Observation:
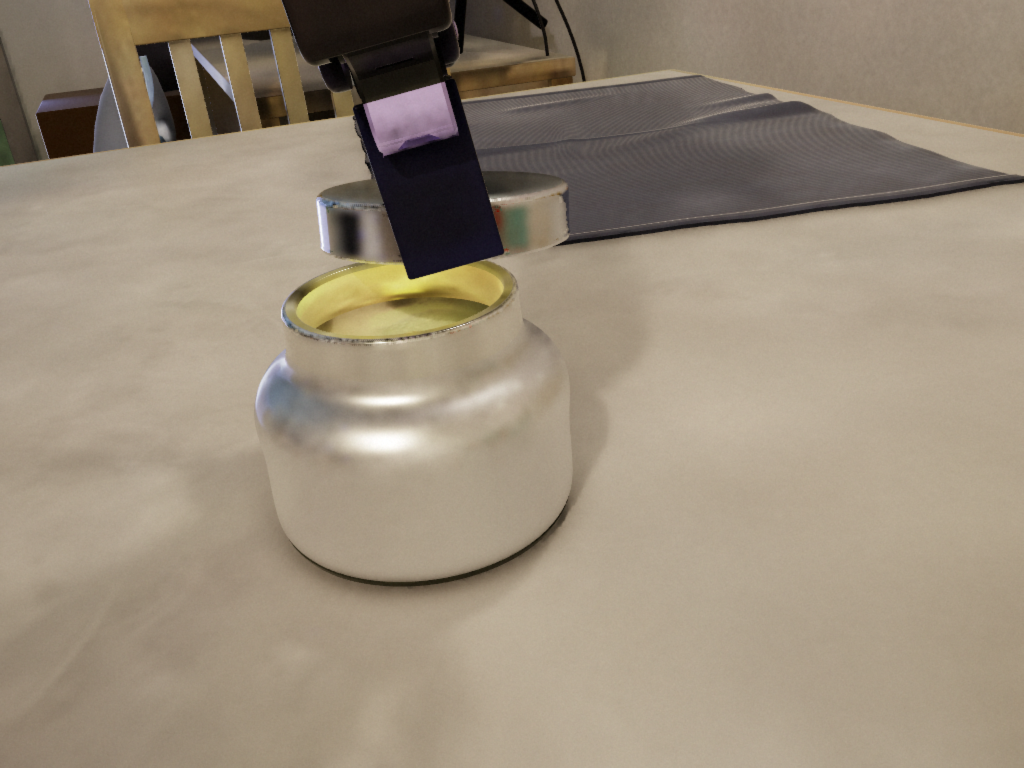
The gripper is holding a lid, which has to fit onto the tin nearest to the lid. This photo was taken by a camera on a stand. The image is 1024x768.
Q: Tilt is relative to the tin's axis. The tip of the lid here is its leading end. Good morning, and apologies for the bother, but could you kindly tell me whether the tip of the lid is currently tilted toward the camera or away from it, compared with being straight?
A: Toward

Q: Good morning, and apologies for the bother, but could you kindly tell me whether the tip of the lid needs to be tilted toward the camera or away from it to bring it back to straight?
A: Away

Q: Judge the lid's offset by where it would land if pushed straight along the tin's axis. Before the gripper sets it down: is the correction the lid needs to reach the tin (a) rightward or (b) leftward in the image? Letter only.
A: b

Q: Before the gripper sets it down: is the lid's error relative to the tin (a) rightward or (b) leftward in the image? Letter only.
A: a

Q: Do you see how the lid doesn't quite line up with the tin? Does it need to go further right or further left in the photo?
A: It needs to go further left.

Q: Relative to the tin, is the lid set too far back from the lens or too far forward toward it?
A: Too far back from the lens, 11.6 mm.

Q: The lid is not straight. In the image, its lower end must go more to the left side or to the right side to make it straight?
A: right

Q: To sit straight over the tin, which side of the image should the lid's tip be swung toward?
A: Right
